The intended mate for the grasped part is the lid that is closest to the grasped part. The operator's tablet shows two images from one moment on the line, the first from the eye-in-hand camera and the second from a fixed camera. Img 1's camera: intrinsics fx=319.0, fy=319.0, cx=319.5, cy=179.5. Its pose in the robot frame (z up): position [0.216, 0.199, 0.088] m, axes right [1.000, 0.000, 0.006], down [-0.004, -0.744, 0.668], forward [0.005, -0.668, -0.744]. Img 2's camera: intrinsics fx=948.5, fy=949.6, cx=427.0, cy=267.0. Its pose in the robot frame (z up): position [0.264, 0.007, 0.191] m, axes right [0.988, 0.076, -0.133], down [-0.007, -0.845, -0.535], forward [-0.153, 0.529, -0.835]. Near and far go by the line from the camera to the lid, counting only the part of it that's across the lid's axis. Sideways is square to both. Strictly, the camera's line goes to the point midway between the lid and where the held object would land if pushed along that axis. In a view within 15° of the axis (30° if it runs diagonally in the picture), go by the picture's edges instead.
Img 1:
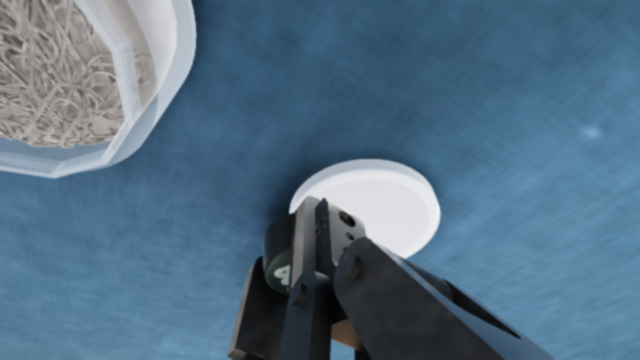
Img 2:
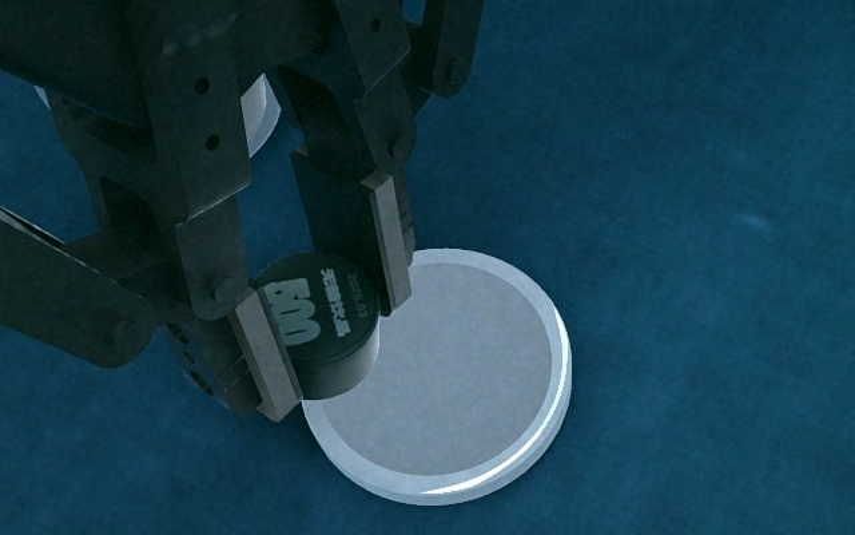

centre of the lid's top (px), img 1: [363, 227]
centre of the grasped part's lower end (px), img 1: [299, 238]
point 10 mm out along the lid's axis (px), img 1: [366, 248]
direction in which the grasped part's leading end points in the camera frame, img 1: [-0.19, -0.60, 0.78]
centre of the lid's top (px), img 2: [433, 361]
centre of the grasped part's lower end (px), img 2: [314, 343]
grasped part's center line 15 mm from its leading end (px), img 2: [311, 305]
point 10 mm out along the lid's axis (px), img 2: [426, 340]
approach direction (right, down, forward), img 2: [0.13, 0.53, 0.83]
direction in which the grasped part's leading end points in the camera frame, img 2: [-0.05, 0.58, 0.81]
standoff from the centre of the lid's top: 5.9 mm
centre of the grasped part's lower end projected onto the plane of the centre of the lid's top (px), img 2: [320, 356]
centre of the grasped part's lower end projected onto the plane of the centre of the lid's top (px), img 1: [299, 226]

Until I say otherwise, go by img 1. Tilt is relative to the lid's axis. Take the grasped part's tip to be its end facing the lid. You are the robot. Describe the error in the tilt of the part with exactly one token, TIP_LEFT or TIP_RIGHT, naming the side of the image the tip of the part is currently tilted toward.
TIP_LEFT

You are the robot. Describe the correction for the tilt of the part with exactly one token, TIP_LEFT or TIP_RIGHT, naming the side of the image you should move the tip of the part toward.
TIP_RIGHT

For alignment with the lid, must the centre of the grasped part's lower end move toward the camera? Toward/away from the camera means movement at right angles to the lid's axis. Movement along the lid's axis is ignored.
no

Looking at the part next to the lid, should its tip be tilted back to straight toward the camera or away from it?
Its tip should be tilted back toward the camera.

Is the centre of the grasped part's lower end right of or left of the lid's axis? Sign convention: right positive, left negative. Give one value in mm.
-25.3

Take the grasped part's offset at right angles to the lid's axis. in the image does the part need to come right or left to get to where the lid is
right

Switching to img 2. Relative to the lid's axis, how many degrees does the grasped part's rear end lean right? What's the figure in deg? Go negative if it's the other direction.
11

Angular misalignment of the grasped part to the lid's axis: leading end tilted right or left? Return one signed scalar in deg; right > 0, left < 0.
-11
